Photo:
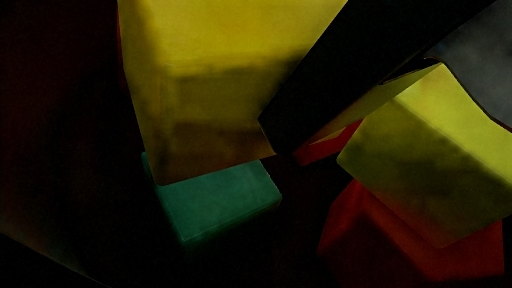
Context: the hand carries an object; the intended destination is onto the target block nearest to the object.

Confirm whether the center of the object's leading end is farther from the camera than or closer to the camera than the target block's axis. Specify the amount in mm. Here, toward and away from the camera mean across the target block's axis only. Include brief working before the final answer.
Bottom at (233, 104), target block at (211, 174)
Gap along the axis ≈ 32.0 mm
Pushed straight on, it lands at (220, 177)
Its miss has a component of 1.5 px closer to the camera
Scale that way ≈ 3.04 px/mm
Offset = 1.5 / 3.04 = 0.5 mm
Answer: 0.5 mm closer
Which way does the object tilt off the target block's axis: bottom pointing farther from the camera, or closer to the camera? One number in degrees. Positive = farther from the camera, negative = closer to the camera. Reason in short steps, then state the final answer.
If it were straight, the object would be seen about 42° from end-on
It's seen about 40° from end-on
Its upper end leans 42 - 40 = 2° closer to the camera, so its bottom points farther from the camera
Answer: 2
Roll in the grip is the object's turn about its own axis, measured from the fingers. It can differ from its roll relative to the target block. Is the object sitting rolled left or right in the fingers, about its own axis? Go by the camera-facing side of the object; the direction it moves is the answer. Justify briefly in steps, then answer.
Across its bottom, its midline runs from (134, 123) to (310, 89)
Square in the fingers, that would run from (138, 134) to (305, 82)
So it's rolled about 7° left
Answer: left
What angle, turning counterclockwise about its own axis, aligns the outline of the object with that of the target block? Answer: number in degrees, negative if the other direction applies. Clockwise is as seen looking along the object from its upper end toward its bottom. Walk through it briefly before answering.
Across its bottom, its midline runs from (134, 123) to (310, 89)
Matched to the target block, that would run from (137, 131) to (307, 84)
So it's rolled about 5° clockwise
Answer: 5
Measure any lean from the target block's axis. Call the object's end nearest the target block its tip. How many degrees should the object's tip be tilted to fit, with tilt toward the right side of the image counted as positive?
6°
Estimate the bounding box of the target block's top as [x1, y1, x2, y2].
[138, 118, 285, 247]
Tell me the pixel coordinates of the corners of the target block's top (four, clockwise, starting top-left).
(138, 151), (235, 118), (285, 197), (181, 247)
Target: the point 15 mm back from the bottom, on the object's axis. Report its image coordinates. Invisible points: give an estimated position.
(251, 52)
